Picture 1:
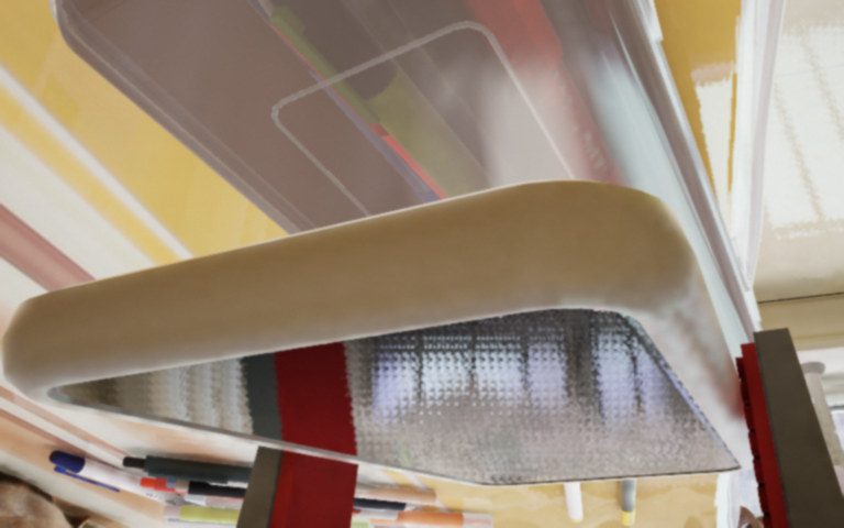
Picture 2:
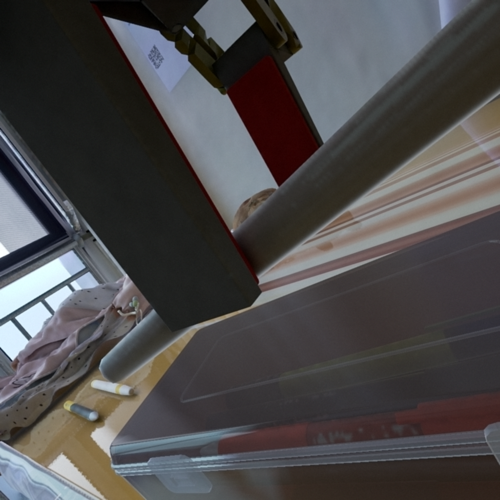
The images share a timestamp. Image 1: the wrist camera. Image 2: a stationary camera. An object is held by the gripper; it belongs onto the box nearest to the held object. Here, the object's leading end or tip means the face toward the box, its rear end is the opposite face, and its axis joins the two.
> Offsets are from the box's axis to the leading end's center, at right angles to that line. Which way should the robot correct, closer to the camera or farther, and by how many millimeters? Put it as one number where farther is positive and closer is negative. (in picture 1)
+11.1 mm
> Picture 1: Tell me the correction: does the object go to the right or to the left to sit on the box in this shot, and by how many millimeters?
To the right, 1.7 millimeters
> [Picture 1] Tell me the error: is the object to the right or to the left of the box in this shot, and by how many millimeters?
To the left, 1.7 millimeters
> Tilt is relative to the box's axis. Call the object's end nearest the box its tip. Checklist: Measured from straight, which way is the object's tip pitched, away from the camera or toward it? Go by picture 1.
The tip is pitched 12° toward the camera.
